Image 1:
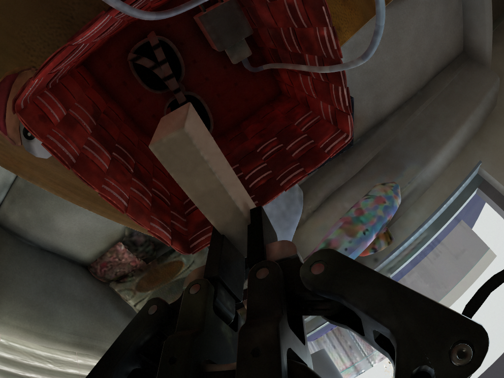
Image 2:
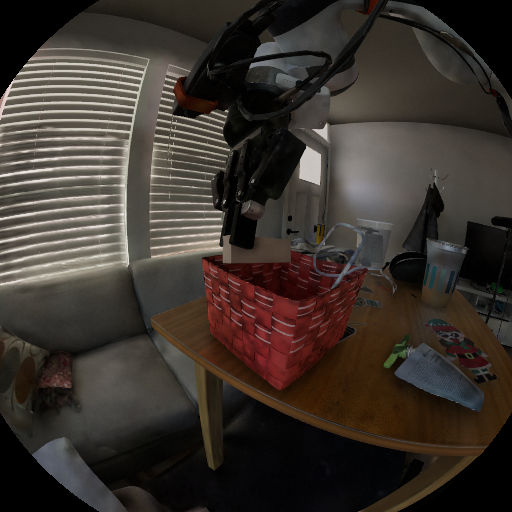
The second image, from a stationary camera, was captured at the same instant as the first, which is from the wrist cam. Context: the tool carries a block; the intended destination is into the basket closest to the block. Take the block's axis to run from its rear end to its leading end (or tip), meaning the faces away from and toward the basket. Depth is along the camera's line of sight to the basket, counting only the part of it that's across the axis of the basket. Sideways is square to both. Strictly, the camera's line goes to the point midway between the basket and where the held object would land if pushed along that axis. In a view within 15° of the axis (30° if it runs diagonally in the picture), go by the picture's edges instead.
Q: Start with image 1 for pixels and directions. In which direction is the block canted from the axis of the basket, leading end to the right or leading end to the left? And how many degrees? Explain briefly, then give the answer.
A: Leading end at (217, 173)
20 mm back along its center line: (218, 201)
If it were straight, that would be at (230, 199)
The difference has a component of 11.2 px to the left
At about 2.37 px/mm, that's 11.2 / 2.37 = 4.7 mm
Its rear end leans asin(4.7 / 20) = 14° that way, so its leading end points to the right
Answer: right, 14°

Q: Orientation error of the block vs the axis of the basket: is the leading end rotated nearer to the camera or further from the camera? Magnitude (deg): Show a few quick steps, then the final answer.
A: Leading end at (217, 173)
20 mm back along its center line: (218, 201)
If it were straight, that would be at (230, 199)
The difference has a component of 3.4 px nearer to the camera
At about 1.73 px/mm, that's 3.4 / 1.73 = 2.0 mm
Its rear end leans asin(2.0 / 20) = 6° that way, so its leading end points further from the camera
Answer: further, 6°

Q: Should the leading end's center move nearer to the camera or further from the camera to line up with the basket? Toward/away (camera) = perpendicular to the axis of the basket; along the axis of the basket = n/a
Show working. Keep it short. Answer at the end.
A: Image 1: leading end at (217, 173), basket at (217, 112)
Image 2: leading end at (259, 262), basket at (286, 271)
Let g be the gap along the axis, d the offset away from image 1's camera, and s the offset to the right in image 1
s ≈ -13.8 mm
In image 1 it looks 23.2 mm out along the axis: 0.44 g + 0.89 d + 0.12 s = 23.2
In image 2 it looks 5.8 mm out along the axis: 0.96 g - 0.21 d - 0.21 s = 5.8
Solving: g = 8.2 mm, d = 23.9 mm
Answer: nearer
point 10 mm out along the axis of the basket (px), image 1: (223, 121)
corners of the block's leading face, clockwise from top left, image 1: (160, 117), (190, 101), (261, 214), (238, 224)
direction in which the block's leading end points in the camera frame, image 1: [-0.12, -0.63, 0.76]
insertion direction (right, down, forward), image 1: [-0.37, -0.60, 0.71]
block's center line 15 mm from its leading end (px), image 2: (259, 247)
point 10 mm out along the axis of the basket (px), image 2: (287, 262)
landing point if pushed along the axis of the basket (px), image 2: (259, 270)
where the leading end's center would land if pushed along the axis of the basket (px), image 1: (213, 164)

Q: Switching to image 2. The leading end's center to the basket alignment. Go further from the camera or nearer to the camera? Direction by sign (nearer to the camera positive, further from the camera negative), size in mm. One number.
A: -5.2

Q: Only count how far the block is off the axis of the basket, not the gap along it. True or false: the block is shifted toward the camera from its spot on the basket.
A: True
